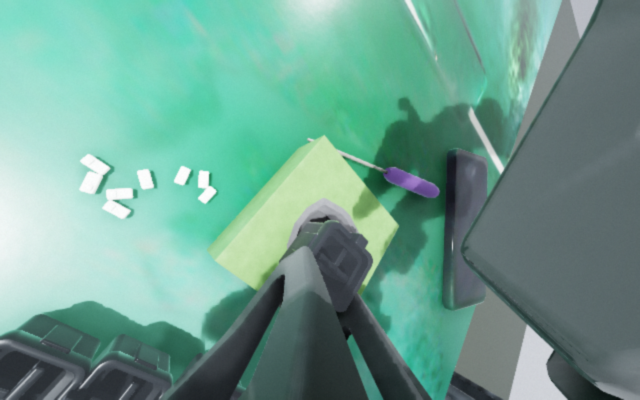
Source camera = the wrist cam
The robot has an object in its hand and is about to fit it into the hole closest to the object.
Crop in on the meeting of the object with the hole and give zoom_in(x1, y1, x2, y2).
zoom_in(190, 160, 390, 360)
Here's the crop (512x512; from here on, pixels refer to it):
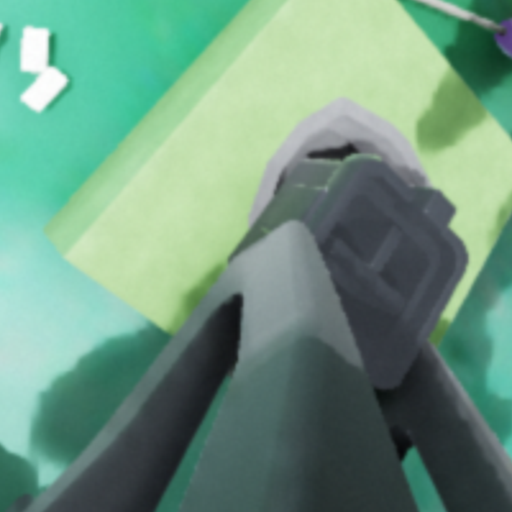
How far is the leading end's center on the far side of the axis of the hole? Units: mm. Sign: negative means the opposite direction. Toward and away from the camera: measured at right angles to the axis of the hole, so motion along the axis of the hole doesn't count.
-8
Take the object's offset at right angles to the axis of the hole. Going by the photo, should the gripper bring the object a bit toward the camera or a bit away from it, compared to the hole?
A bit away from the camera, 8 mm.
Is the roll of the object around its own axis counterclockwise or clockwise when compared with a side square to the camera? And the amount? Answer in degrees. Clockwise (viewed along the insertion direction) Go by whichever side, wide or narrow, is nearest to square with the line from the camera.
clockwise, 20 deg
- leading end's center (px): [311, 249]
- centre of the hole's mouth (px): [351, 208]
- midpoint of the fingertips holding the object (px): [335, 299]
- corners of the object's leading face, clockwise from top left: [302, 152], [389, 236], [320, 347], [219, 266]
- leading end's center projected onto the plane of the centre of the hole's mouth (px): [306, 248]
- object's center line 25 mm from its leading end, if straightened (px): [389, 276]
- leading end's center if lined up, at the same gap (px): [357, 209]
